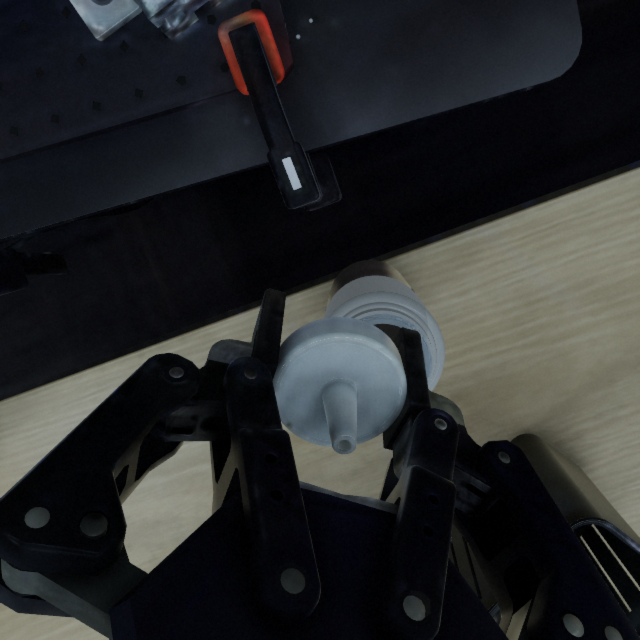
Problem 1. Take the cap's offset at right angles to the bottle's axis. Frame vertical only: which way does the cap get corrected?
Toward the bottom
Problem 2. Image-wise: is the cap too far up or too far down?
Too far up
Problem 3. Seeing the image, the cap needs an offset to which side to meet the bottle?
The right
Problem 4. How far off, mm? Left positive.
15.3 mm
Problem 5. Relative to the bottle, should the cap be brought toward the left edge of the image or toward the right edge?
It should be brought toward the right edge.
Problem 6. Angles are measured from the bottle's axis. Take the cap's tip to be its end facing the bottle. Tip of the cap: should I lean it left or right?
Right.
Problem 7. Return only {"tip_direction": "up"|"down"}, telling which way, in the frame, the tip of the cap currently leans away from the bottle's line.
{"tip_direction": "up"}
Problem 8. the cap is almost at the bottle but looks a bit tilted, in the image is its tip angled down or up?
its tip is angled up.
